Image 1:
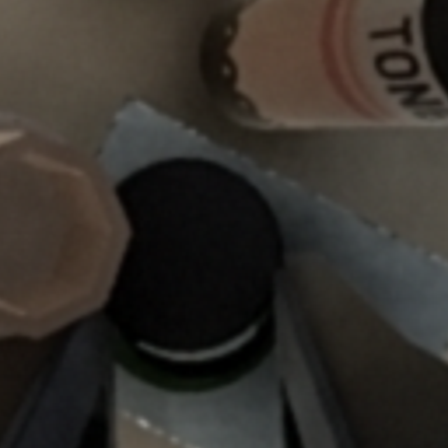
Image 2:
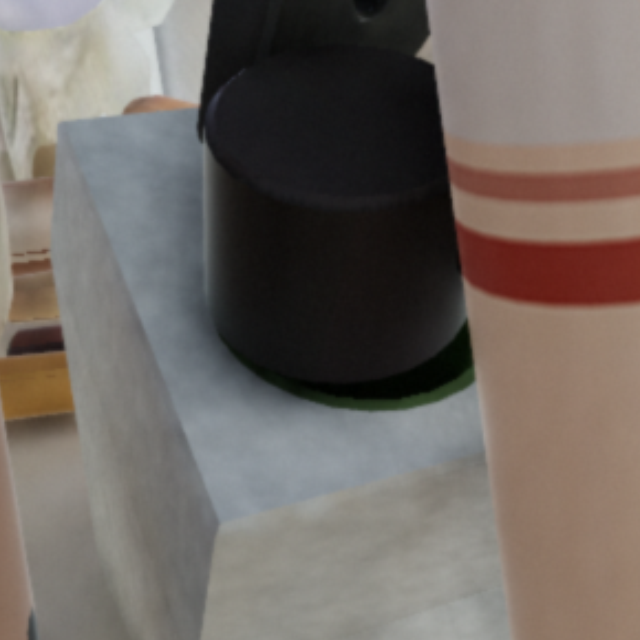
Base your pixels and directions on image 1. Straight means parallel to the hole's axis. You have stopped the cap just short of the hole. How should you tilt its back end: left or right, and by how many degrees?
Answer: Left, 3°

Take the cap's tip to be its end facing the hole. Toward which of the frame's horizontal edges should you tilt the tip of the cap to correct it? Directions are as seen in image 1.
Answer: Toward the top edge

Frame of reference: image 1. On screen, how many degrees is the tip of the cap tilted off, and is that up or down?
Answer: 5°, down

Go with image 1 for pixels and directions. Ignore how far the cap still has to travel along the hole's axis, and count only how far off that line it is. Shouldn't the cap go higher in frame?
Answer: No

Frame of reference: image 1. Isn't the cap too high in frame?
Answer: Yes

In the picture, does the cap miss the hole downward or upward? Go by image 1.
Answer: It misses upward in the picture.
